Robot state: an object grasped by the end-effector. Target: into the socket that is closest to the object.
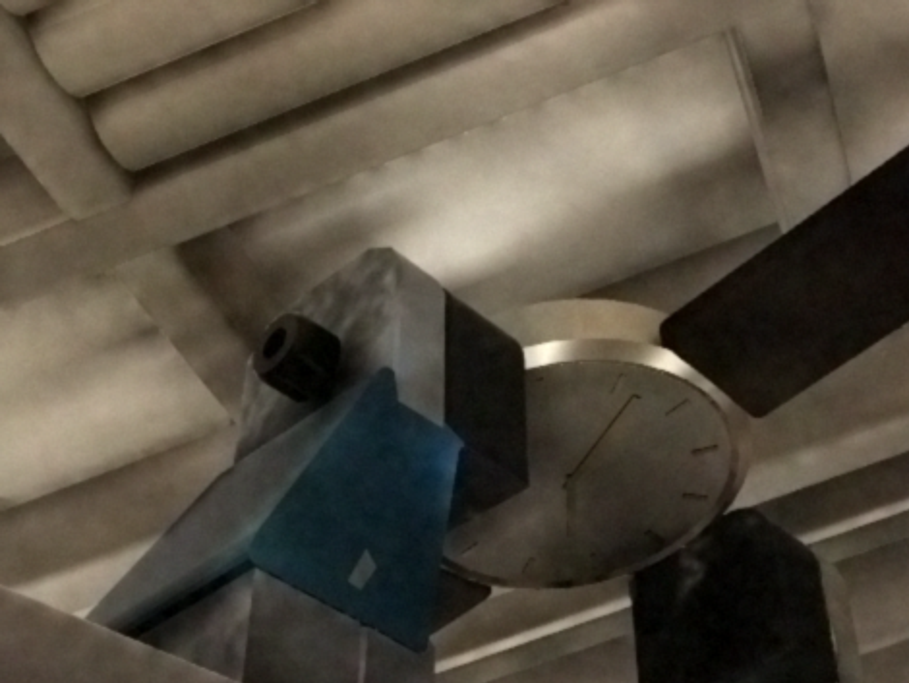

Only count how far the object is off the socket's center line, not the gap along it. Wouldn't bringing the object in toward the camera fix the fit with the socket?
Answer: No

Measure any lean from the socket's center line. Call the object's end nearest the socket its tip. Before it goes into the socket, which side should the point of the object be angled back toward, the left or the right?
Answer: It should be angled back toward the left.

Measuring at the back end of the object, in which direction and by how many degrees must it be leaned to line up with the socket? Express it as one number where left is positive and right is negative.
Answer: -2°
